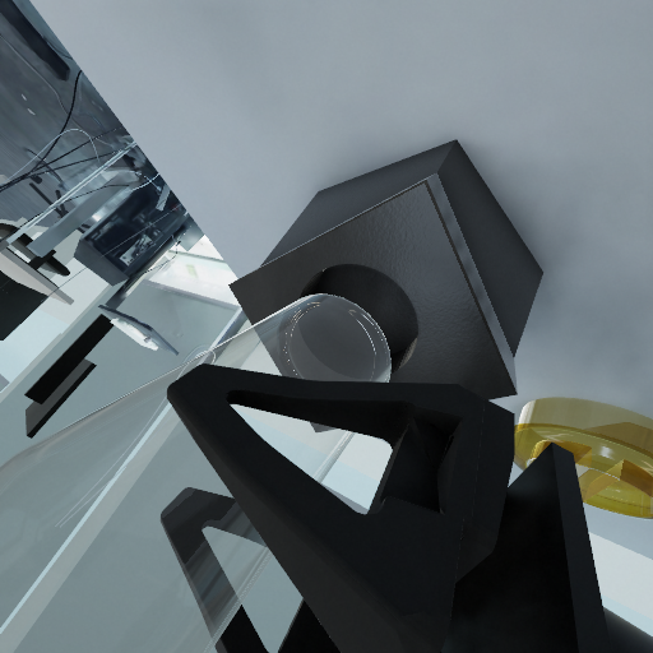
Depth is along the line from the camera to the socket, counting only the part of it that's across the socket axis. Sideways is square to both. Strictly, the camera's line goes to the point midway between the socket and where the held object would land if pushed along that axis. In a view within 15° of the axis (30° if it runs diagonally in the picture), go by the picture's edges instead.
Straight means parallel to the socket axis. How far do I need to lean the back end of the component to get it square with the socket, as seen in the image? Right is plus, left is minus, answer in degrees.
7°

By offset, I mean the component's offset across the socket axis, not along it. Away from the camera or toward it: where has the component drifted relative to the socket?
Away from it

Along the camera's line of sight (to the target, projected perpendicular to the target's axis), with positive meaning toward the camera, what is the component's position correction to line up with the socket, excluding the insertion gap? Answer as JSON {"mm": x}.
{"mm": 14.0}
